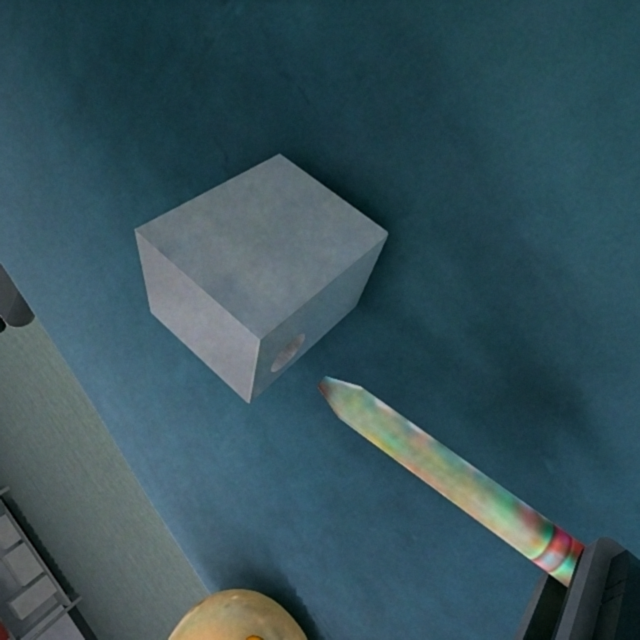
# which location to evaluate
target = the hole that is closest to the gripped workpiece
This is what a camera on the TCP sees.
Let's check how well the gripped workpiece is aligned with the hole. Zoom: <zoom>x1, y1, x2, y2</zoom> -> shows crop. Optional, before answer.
<zoom>220, 280, 460, 520</zoom>
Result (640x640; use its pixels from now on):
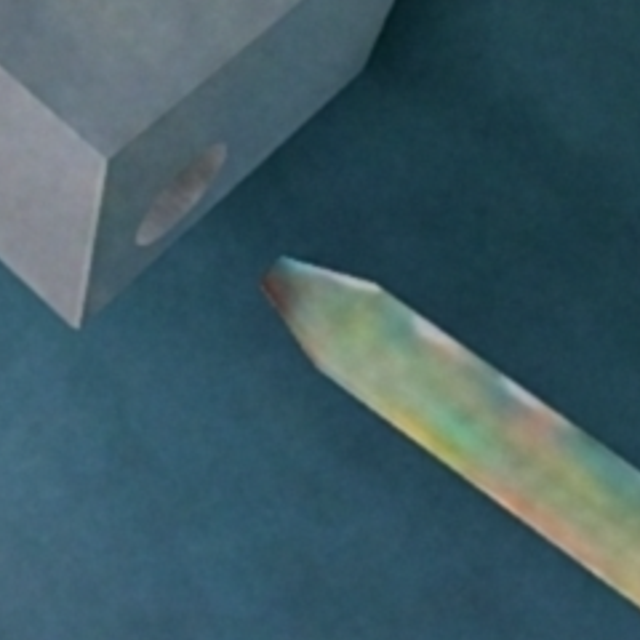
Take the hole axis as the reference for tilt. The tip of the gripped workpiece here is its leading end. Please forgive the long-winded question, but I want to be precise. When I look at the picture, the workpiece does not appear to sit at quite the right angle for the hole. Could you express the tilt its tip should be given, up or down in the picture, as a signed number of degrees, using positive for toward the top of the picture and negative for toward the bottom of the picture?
+5°
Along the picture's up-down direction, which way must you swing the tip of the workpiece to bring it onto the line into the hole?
Upward
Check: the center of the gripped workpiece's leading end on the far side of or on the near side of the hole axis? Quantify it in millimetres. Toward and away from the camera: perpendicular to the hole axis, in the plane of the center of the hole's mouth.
Far side, 4.5 mm
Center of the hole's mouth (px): (182,194)
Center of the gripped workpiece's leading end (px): (270,270)
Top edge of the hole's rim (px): (225,144)
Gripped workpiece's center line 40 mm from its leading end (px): (566,485)
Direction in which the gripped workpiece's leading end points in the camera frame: [-0.80, -0.55, 0.25]
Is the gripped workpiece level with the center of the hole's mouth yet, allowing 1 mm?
No
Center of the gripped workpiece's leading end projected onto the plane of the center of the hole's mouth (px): (189,200)
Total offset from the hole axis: 4.5 mm
